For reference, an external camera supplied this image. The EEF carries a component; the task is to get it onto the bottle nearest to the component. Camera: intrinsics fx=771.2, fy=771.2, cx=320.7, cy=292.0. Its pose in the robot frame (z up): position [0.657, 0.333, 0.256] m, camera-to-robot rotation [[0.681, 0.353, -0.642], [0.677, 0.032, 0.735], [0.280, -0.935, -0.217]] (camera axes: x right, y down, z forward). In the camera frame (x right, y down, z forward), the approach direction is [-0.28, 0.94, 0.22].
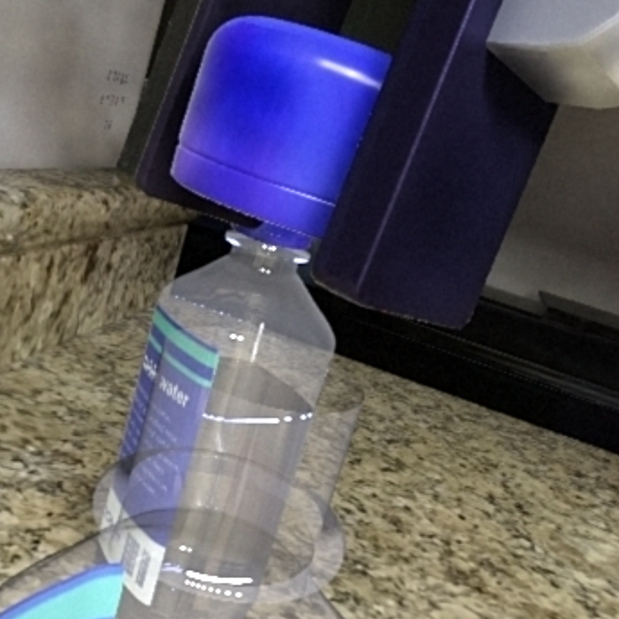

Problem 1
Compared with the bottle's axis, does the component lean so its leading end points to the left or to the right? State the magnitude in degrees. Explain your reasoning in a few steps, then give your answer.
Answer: Leading end at [296, 214]
10 mm back along its center line: [322, 132]
If it were straight, that would be at [319, 132]
The difference has a component of 2.9 px to the right
At about 8.62 px/mm, that's 2.9 / 8.62 = 0.3 mm
Its rear end leans asin(0.3 / 10) = 2° that way, so its leading end points to the left
Final answer: left, 2°

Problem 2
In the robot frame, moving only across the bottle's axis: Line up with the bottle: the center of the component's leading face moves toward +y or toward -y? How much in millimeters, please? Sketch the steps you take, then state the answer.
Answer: Move to the right ≈ 1.5 mm, along [0.72, 0.70, 0.00]
Move further from the camera ≈ -1.1 mm, along [-0.70, 0.72, 0.00]
y: 1.5 × 0.7 + -1.1 × 0.72 = 0.3 mm
Final answer: +y, 0.3 mm

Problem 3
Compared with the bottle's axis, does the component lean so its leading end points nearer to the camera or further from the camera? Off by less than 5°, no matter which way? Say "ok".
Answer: ok

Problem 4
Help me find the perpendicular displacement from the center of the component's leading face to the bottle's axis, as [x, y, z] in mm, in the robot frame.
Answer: [1.9, 0.3, 0.0]

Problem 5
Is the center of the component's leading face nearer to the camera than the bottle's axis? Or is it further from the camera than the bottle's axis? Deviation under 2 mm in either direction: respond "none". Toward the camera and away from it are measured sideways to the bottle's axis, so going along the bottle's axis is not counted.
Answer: none

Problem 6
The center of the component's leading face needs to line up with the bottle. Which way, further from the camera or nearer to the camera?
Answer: nearer

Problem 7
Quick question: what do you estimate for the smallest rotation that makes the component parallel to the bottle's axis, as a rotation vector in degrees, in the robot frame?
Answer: [2, -1, 0]

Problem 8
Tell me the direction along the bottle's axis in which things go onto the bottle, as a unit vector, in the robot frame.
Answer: [0.00, 0.00, -1.00]

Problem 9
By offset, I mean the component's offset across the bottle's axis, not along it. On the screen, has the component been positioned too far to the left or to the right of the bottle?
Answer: It has been positioned too far to the left.
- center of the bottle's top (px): [227, 498]
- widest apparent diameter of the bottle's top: 238 px
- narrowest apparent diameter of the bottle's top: 119 px
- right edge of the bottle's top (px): [340, 529]
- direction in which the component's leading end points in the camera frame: [-0.31, 0.93, 0.20]
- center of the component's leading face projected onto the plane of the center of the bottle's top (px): [216, 491]
